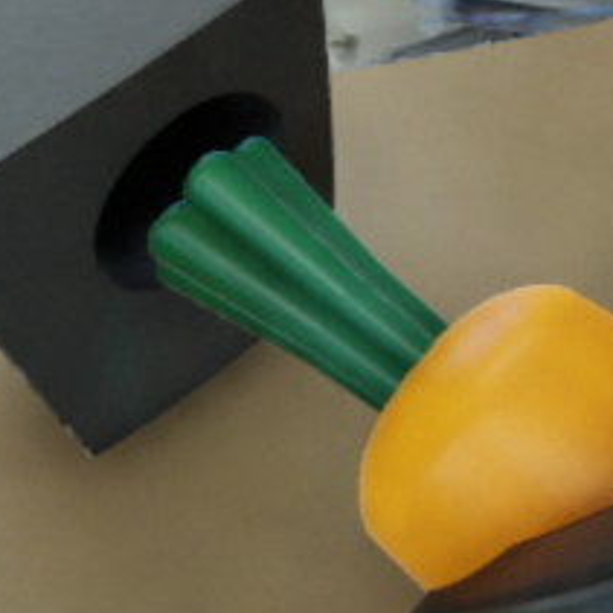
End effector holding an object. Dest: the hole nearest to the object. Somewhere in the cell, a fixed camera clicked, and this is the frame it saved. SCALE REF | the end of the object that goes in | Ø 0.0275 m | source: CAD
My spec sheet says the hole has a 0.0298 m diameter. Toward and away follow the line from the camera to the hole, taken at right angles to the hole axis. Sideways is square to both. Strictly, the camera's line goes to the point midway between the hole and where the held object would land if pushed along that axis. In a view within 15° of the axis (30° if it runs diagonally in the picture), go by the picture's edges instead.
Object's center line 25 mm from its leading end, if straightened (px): (353, 343)

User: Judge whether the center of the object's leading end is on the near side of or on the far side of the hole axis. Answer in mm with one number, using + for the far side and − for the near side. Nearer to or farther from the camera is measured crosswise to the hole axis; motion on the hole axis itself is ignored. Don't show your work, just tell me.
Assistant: -3.4
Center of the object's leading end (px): (203, 203)
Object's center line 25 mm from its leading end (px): (369, 334)

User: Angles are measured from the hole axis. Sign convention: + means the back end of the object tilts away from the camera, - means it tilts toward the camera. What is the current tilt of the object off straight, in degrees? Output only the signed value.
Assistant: +6
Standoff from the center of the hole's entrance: 3.2 mm
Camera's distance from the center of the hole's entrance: 9.0 cm
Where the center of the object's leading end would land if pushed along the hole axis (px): (186, 188)
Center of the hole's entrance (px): (198, 198)

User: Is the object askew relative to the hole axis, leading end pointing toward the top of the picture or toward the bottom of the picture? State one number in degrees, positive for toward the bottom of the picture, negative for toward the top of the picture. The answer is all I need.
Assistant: +4
